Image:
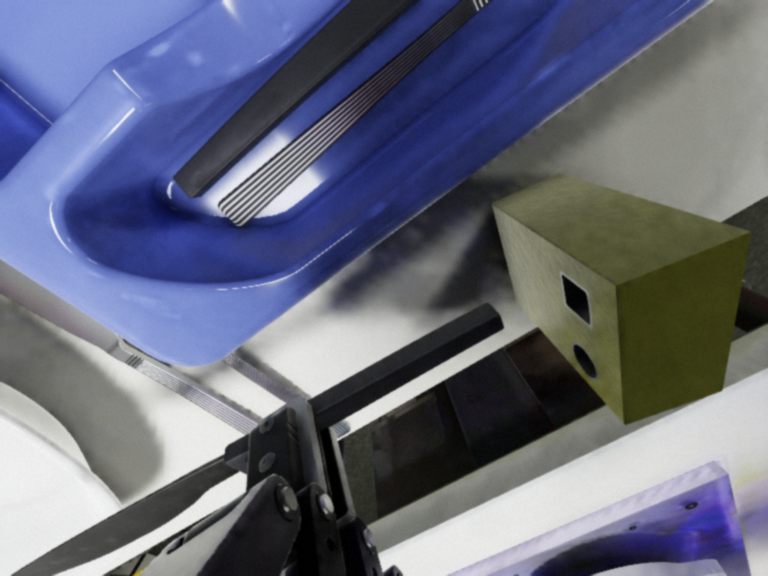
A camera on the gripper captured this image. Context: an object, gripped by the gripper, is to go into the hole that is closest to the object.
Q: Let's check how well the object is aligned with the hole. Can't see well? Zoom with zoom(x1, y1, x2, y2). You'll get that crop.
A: zoom(440, 190, 670, 420)
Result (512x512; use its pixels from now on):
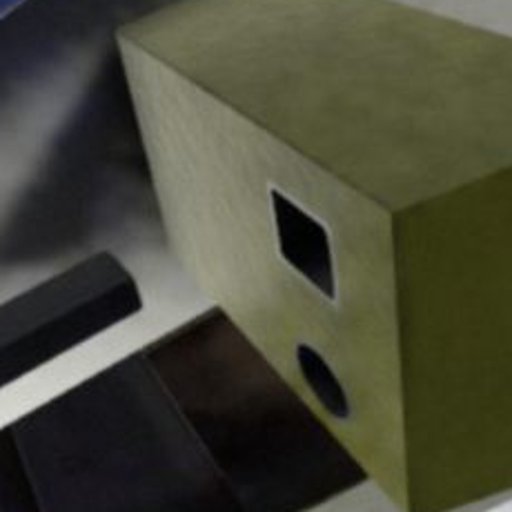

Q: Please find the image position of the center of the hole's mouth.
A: [302, 244]

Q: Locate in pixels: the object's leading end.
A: [125, 277]

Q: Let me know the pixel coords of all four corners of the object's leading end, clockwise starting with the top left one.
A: [106, 246], [134, 276], [145, 310], [118, 279]

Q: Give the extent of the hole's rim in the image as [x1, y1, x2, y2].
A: [270, 186, 336, 304]

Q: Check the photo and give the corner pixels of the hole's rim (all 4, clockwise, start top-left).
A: [270, 186], [327, 230], [336, 304], [281, 255]

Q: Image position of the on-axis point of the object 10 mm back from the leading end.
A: [72, 308]

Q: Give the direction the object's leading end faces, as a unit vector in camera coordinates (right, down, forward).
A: [0.87, -0.50, -0.04]

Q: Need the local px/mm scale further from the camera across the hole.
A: 2.8

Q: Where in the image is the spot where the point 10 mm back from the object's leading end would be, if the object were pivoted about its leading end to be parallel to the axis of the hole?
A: [68, 301]

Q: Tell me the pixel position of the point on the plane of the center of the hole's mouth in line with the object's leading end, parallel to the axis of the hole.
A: [270, 219]

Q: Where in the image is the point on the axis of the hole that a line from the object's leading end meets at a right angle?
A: [147, 306]

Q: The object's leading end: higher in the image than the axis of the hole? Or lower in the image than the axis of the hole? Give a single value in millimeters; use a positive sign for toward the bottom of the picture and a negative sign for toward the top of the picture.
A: -5.3

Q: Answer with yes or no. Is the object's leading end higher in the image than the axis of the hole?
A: Yes

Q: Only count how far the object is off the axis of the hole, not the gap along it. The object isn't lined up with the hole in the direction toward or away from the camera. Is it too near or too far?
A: Too far

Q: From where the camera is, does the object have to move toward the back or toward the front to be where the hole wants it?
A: front

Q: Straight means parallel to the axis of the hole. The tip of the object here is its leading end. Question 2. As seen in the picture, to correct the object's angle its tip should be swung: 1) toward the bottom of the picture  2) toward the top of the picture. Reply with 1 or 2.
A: 1

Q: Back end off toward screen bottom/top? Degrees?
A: Toward screen bottom, 7°

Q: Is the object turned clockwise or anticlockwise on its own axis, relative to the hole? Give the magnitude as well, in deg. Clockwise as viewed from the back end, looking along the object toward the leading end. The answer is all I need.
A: Clockwise, 7°
